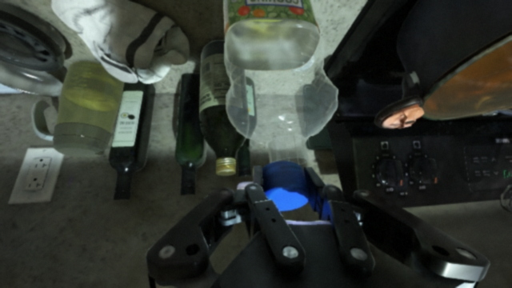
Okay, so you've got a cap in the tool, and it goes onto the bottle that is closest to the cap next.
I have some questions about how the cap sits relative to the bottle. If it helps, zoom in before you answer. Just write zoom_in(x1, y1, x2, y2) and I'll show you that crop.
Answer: zoom_in(220, 120, 330, 230)
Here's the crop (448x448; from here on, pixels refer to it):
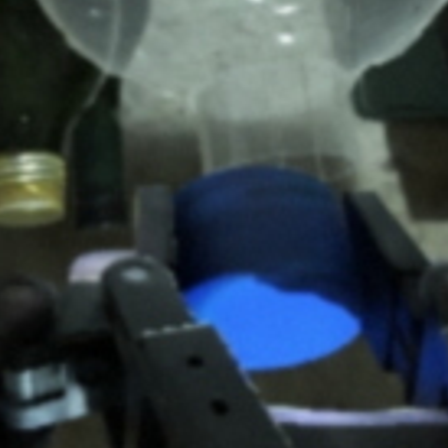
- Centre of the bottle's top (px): [281, 173]
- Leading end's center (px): [249, 220]
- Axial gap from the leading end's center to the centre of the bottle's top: 10.3 mm
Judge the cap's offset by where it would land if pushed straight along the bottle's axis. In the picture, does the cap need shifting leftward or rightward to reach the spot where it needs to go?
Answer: It needs shifting rightward.
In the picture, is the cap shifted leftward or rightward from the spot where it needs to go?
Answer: It's shifted leftward.
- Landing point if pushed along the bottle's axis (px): [243, 177]
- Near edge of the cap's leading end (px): [239, 163]
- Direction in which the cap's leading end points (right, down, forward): [-0.01, -0.71, 0.70]
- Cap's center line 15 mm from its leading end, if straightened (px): [257, 287]
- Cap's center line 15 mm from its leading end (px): [256, 278]
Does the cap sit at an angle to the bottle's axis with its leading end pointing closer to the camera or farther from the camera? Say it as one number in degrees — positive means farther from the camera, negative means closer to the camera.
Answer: 25
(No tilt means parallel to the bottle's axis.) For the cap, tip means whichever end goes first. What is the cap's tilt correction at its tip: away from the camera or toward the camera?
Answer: The tip needs 25° toward the camera.
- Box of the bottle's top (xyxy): [204, 151, 360, 191]
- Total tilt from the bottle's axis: 25 degrees
